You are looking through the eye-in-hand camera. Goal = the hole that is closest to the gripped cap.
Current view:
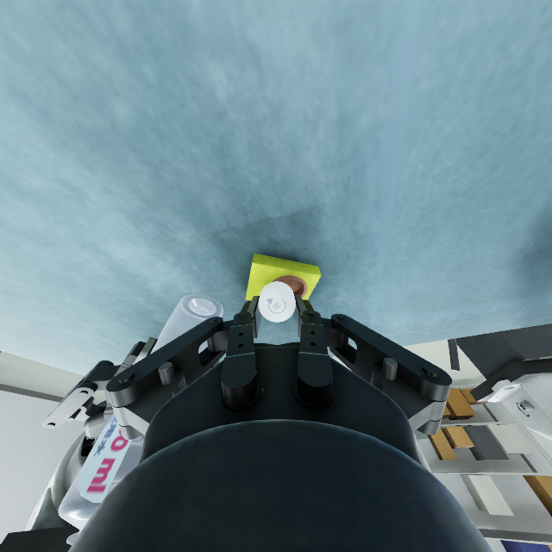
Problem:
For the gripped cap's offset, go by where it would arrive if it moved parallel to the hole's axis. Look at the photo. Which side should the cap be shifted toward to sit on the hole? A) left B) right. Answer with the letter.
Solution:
B
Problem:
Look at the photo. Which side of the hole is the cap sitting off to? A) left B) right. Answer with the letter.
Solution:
A
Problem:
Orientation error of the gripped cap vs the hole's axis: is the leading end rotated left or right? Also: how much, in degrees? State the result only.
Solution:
1 degree left
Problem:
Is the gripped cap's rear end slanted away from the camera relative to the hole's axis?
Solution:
No
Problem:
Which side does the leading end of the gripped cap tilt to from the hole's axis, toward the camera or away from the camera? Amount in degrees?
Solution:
28 degrees away
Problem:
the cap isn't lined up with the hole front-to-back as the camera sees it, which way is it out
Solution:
forward, toward the camera
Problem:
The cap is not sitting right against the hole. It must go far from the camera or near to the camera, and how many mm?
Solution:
Far from the camera, by 2.2 mm.
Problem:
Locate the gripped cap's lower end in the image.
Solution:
(277, 297)
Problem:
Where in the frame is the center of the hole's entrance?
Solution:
(287, 290)
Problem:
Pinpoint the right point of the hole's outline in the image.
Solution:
(304, 289)
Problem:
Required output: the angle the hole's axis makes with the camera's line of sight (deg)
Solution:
46
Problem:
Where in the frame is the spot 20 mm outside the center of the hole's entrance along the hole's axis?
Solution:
(289, 306)
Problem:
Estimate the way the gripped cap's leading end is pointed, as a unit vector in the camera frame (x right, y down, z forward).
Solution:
[0.01, -0.22, 0.97]
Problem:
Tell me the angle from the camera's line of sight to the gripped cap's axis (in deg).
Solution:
20
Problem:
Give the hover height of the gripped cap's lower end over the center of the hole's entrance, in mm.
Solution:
11.6
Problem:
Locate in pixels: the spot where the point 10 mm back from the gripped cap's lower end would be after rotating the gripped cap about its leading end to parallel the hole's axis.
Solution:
(277, 306)
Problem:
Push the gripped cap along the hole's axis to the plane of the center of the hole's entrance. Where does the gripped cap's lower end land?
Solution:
(277, 288)
